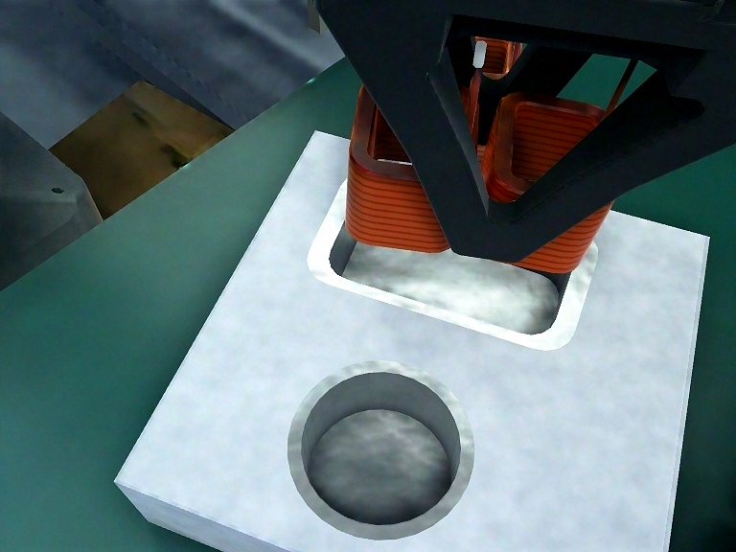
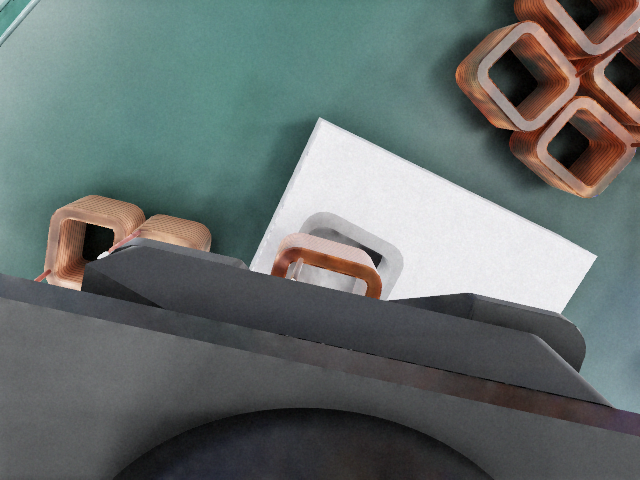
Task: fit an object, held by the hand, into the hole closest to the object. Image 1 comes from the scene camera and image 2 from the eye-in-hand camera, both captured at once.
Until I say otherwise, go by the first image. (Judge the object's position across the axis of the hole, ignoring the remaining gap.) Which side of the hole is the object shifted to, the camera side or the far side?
The far side, 3.9 mm.

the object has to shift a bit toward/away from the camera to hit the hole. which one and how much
toward, 3.9 mm

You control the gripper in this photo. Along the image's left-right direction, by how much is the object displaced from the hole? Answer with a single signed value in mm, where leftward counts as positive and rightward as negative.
-1.3 mm

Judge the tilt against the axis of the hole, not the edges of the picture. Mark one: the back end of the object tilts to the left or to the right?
right

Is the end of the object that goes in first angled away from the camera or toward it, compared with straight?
toward

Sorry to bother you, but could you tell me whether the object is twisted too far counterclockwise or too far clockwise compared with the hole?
Counterclockwise

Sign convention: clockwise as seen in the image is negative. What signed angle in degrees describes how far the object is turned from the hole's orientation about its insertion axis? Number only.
13
